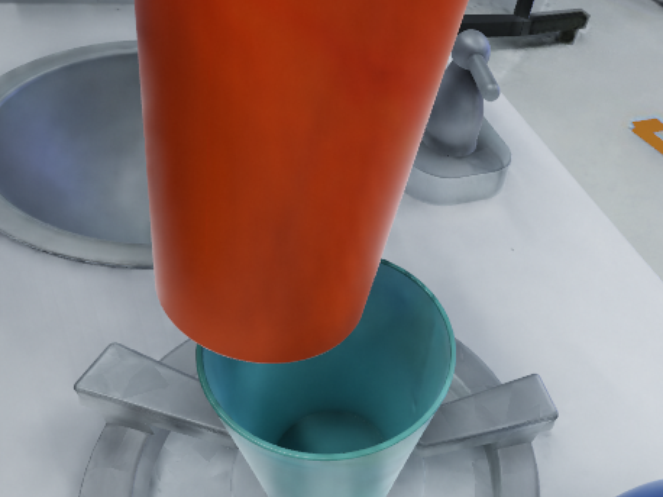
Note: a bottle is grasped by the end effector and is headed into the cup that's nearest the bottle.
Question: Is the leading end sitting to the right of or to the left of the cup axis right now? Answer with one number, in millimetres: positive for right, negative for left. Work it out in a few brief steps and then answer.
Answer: Leading end at (267, 286), cup at (333, 339)
Gap along the axis ≈ 9.0 mm
Pushed straight in, it lands at (271, 317)
Its miss has a component of 61.2 px left
Scale that way ≈ 5.38 px/mm
Offset = 61.2 / 5.38 = 11.4 mm
Answer: -11.4
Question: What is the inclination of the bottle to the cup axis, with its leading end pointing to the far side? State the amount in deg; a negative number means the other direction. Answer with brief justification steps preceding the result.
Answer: If it were straight, the bottle would be seen about 40° from end-on
It's seen about 43° from end-on
Its upper end leans 43 - 40 = 3° to the far side, so its leading end points to the near side
Answer: -3
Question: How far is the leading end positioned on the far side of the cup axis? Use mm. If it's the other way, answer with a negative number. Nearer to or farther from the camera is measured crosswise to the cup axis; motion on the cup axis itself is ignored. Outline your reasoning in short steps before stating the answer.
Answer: Leading end at (267, 286), cup at (333, 339)
Gap along the axis ≈ 9.0 mm
Pushed straight in, it lands at (271, 317)
Its miss has a component of 25.8 px to the far side
Scale that way ≈ 4.19 px/mm
Offset = 25.8 / 4.19 = 6.2 mm
Answer: 6.2
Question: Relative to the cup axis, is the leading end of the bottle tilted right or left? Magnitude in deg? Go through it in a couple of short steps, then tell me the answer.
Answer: Leading end at (267, 286)
30 mm back along its center line: (287, 142)
If it were straight, that would be at (248, 142)
The difference has a component of 39.3 px right
At about 7.74 px/mm, that's 39.3 / 7.74 = 5.1 mm
Its upper end leans asin(5.1 / 30) = 10° that way, so its leading end points left
Answer: Left, 10°
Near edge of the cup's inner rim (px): (344, 452)
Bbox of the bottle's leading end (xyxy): [155, 221, 363, 367]
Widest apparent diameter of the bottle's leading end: 209 px
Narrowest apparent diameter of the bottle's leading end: 144 px
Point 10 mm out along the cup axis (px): (334, 308)
